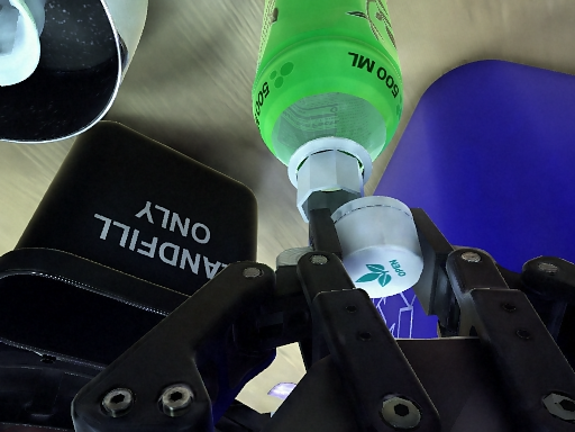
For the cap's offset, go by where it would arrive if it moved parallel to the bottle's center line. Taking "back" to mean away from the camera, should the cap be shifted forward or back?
forward
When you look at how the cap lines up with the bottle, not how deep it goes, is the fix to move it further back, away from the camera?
No
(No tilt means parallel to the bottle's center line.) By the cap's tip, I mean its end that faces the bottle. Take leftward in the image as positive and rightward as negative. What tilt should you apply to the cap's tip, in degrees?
-3°
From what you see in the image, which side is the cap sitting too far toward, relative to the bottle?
The right
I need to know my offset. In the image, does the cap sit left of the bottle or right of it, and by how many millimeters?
Right of it, 12.6 mm
